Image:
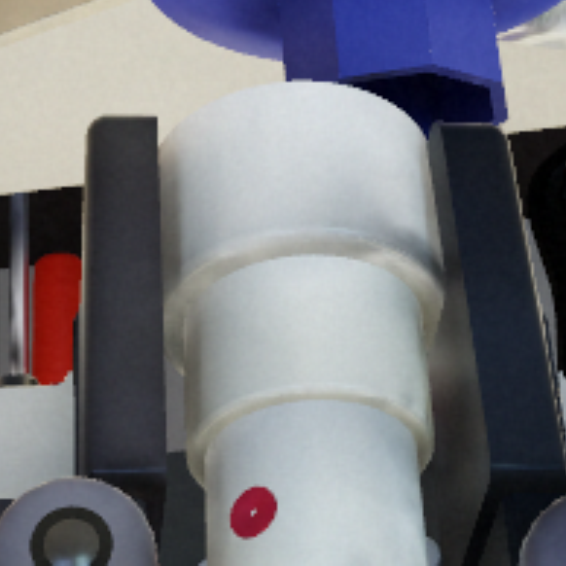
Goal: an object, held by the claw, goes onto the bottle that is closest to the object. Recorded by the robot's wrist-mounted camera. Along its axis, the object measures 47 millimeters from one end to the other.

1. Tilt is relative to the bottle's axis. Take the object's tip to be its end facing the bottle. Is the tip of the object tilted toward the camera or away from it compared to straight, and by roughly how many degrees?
Away from the camera, 16°
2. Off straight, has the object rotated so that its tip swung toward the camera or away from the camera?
Away from the camera
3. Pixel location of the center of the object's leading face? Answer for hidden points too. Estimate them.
[291, 175]
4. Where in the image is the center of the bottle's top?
[400, 118]
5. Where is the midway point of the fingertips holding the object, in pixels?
[291, 186]
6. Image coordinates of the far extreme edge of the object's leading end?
[303, 261]
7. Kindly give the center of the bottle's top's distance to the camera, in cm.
16.3 cm
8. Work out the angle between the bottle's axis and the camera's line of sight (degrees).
65
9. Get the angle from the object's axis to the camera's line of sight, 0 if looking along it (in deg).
50
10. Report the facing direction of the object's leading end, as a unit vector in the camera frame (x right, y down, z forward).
[-0.05, -0.74, 0.68]
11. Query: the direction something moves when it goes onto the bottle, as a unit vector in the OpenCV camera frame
[-0.07, -0.89, 0.45]
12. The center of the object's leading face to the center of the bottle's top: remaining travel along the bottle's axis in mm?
5 mm
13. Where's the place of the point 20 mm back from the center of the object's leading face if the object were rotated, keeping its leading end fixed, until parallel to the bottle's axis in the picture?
[307, 376]
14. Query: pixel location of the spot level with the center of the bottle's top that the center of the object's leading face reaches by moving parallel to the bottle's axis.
[287, 127]
